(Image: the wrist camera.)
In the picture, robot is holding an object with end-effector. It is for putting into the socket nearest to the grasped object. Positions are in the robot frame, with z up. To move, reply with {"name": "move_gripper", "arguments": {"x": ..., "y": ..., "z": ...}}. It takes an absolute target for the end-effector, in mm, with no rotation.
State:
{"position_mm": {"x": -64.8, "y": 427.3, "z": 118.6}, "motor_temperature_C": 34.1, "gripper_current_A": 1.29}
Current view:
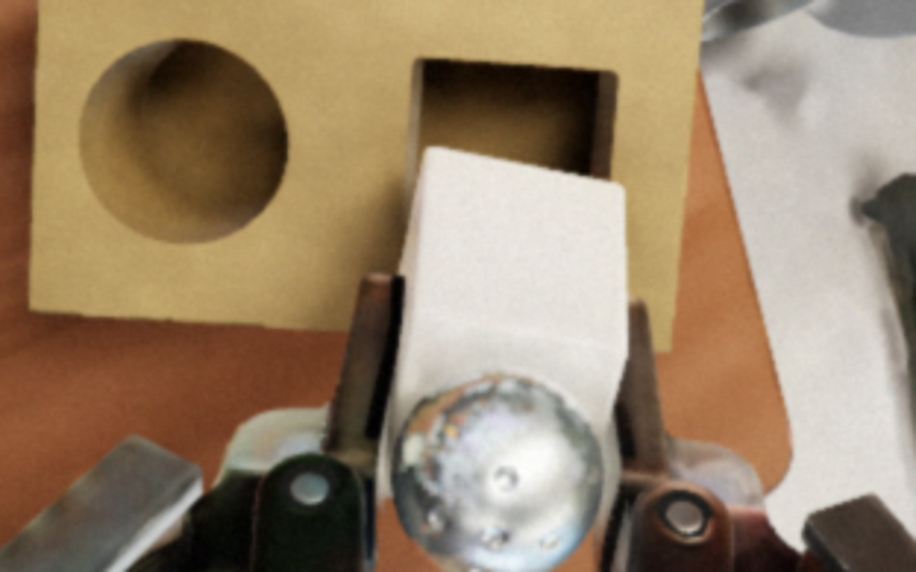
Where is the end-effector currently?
{"x": -64.8, "y": 427.3, "z": 118.6}
